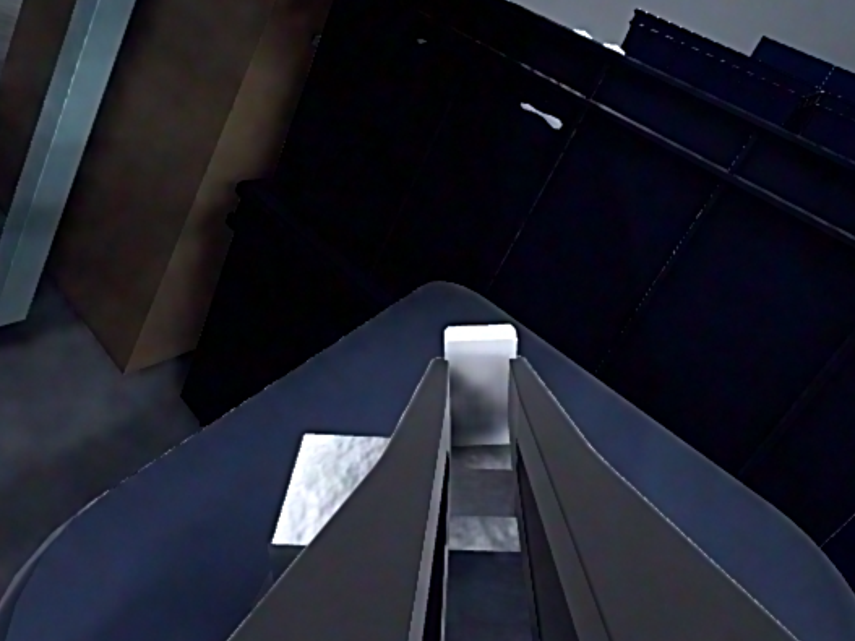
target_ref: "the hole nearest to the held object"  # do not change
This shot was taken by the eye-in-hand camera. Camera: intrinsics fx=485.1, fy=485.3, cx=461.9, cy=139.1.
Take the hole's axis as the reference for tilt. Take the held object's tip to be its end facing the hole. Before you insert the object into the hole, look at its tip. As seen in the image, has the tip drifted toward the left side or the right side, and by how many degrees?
The right side, 6 degrees
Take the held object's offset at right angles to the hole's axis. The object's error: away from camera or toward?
Away from the camera.
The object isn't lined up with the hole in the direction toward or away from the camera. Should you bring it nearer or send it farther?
Nearer
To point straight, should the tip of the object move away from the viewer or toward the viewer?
away
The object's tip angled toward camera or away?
toward
